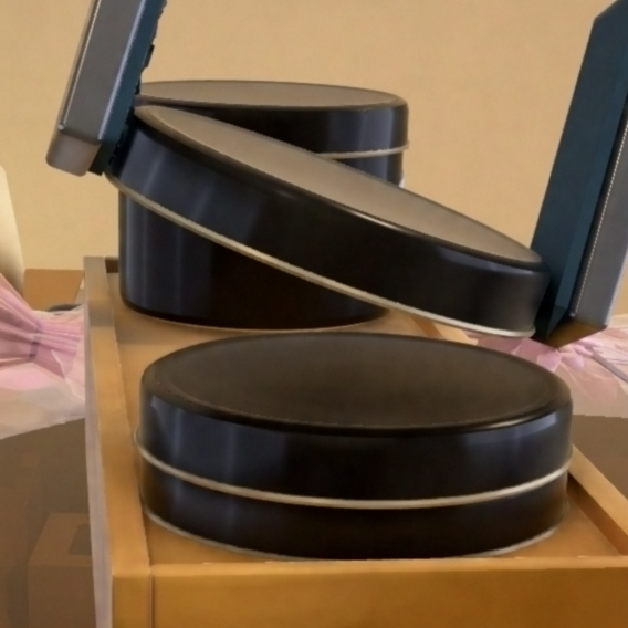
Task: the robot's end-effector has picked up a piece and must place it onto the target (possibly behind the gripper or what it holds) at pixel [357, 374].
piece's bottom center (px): [321, 250]
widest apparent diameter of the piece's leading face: 458 px
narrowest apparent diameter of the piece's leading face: 58 px
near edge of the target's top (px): [357, 431]
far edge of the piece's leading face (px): [322, 223]
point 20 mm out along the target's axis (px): [362, 242]
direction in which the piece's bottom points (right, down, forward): [-0.35, 0.90, 0.26]
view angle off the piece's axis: 83°
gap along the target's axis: 18.8 mm
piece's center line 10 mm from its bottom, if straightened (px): [323, 182]
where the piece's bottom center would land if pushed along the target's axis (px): [317, 375]
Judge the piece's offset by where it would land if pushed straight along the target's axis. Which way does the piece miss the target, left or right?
left
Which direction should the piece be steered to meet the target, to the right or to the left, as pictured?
It should be steered to the right.
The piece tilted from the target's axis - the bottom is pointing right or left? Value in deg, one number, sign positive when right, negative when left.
-18
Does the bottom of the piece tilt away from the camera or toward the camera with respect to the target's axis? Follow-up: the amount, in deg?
toward, 2°
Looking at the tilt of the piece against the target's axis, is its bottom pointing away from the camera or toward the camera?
toward
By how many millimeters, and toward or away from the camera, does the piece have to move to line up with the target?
1.4 mm away from the camera.
